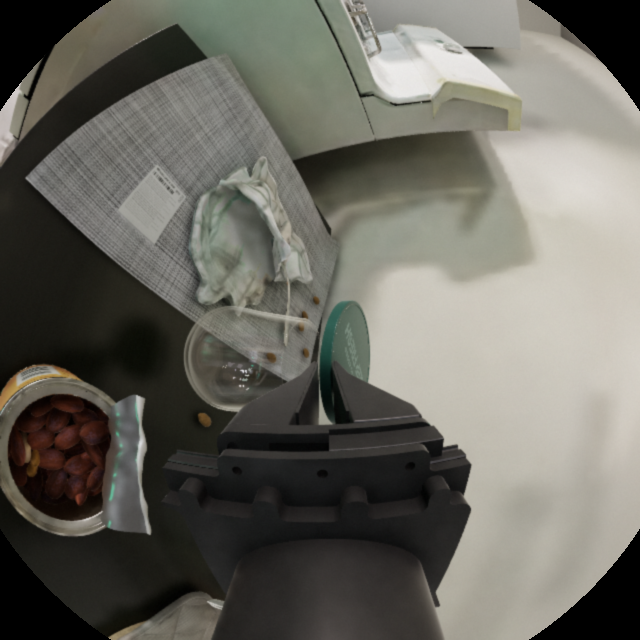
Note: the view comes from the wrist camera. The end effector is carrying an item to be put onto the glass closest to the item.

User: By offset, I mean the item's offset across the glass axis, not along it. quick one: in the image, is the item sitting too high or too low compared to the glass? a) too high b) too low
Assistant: a
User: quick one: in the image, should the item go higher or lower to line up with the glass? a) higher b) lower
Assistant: b
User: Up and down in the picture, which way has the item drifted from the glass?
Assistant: Up
